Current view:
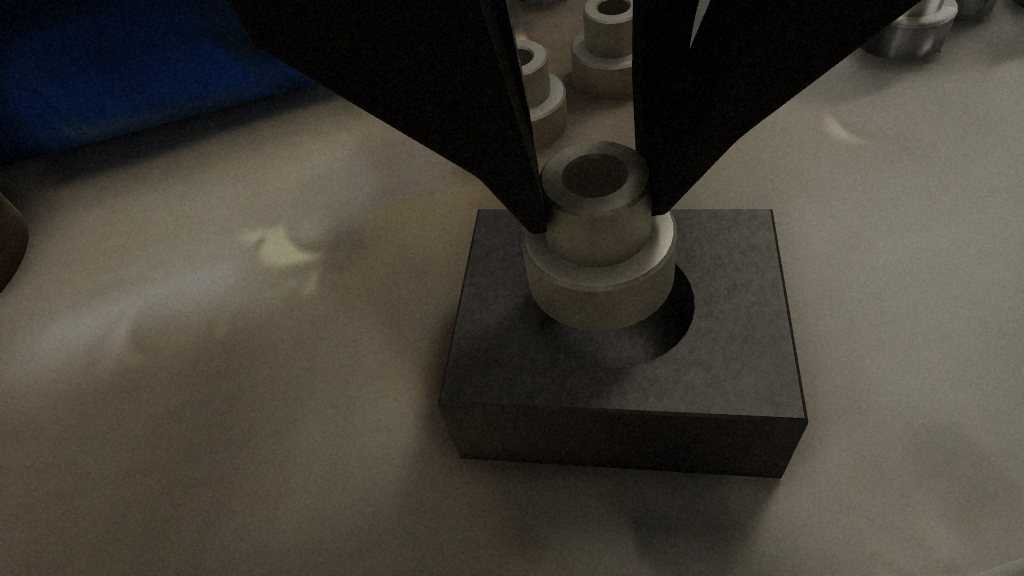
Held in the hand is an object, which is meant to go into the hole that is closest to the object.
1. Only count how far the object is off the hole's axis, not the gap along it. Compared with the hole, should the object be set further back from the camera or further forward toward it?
Further back

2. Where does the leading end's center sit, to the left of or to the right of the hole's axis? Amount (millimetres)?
2.6 mm left

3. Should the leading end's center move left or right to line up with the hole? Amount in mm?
2.6 mm right

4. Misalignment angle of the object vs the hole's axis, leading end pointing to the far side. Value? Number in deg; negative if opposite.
-1

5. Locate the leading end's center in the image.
[600, 272]

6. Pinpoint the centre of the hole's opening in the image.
[613, 299]

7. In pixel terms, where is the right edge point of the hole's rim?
[694, 299]

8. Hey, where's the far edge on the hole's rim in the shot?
[612, 241]

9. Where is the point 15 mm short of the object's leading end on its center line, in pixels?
[597, 219]

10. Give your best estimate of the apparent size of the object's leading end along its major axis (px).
145

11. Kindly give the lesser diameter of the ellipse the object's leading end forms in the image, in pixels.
109

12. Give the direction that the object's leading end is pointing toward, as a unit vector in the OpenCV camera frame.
[0.14, 0.63, 0.76]

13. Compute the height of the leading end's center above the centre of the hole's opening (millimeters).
10.3

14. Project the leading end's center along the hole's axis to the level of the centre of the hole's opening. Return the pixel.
[600, 303]
